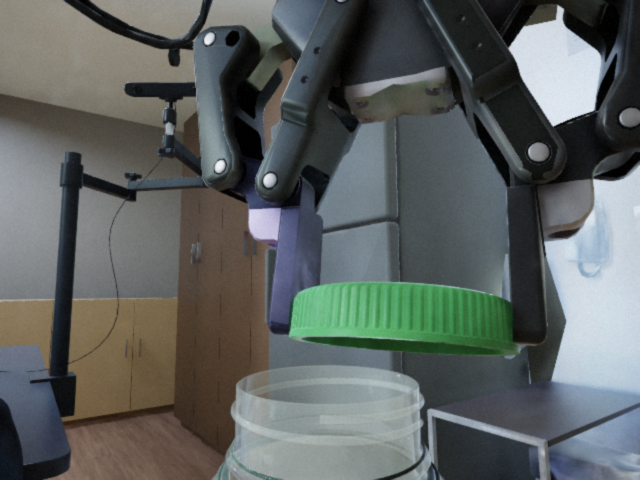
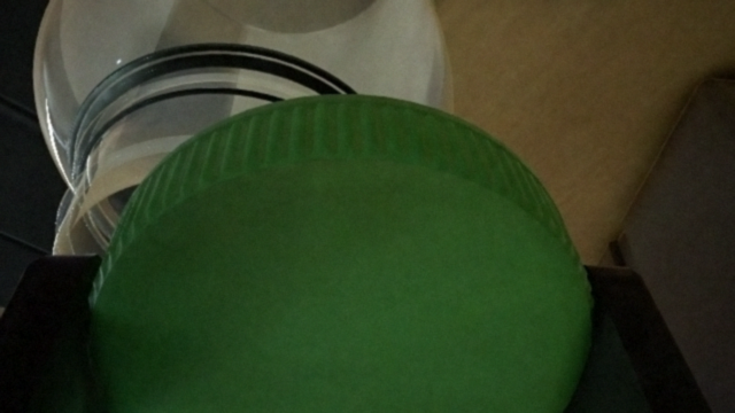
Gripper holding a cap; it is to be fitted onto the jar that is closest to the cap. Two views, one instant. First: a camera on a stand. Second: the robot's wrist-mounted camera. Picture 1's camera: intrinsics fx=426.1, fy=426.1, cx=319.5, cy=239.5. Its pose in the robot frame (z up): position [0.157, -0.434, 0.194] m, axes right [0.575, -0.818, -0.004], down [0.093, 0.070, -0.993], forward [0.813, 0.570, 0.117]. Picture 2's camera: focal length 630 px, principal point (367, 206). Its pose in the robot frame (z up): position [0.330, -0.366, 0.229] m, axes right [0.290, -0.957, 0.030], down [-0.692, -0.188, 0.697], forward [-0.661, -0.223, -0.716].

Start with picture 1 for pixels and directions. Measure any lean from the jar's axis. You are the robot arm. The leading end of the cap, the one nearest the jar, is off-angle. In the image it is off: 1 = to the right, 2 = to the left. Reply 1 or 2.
2
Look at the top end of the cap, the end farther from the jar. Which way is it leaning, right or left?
Right
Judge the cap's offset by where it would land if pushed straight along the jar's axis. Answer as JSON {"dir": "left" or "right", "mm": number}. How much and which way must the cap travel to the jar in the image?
{"dir": "left", "mm": 19}
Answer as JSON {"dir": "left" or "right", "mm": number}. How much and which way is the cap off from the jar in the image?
{"dir": "right", "mm": 19}
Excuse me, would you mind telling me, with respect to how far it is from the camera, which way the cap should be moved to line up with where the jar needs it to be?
Nearer the camera
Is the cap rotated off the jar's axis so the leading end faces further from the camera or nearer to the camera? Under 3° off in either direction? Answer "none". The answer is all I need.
nearer
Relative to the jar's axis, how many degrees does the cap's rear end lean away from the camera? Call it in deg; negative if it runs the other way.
10
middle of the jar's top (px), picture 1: (327, 380)
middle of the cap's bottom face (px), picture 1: (398, 346)
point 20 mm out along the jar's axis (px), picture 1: (326, 304)
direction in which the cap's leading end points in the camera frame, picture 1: [-0.08, 0.96, -0.28]
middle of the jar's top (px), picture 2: (223, 290)
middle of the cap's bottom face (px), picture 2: (343, 304)
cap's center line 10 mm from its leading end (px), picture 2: (345, 362)
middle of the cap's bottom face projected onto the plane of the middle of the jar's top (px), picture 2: (343, 255)
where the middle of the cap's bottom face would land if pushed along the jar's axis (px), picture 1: (399, 379)
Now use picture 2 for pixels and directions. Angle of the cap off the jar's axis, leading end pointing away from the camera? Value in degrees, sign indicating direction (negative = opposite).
11
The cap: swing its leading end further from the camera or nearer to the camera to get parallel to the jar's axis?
nearer
